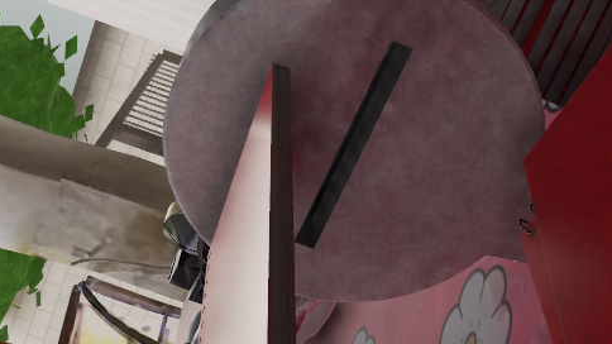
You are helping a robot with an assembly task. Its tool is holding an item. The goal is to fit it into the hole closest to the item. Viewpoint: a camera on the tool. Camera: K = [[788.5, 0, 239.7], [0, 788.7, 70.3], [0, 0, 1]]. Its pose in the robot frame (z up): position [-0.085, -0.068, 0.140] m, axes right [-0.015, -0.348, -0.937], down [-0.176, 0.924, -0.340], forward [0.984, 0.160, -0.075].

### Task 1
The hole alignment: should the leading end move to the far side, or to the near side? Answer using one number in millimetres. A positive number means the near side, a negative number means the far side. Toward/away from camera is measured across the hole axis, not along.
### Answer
3.1
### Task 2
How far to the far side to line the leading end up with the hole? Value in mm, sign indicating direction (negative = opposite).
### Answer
-3.1
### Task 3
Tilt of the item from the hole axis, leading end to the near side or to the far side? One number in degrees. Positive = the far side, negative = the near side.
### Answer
-6
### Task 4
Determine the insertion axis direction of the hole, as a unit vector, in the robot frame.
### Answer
[0.97, -0.24, 0.00]
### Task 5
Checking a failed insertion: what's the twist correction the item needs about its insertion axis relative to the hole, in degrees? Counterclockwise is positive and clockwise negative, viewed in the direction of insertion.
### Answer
-5°
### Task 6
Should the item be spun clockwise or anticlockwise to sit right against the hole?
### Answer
clockwise
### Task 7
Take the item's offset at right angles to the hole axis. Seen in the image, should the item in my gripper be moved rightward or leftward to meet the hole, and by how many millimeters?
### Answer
Rightward, 34.3 mm
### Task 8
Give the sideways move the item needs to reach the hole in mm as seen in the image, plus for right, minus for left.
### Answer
+34.3 mm
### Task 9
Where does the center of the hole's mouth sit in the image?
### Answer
(350, 151)
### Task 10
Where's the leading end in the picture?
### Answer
(246, 167)
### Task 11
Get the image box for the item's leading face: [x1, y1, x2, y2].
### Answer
[208, 62, 290, 256]
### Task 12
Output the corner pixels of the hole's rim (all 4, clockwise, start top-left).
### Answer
(391, 40), (413, 48), (313, 248), (294, 242)
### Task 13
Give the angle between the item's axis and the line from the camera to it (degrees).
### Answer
36
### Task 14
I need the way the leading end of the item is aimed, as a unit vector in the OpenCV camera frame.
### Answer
[0.04, -0.49, 0.87]
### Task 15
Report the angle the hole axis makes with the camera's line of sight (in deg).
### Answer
29
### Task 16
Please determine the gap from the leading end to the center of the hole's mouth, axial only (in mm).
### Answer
6.2
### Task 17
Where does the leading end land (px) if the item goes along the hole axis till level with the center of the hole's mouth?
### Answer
(247, 157)
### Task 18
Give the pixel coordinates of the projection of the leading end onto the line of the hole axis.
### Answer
(351, 160)
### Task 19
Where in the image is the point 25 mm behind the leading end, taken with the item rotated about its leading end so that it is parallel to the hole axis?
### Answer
(240, 209)
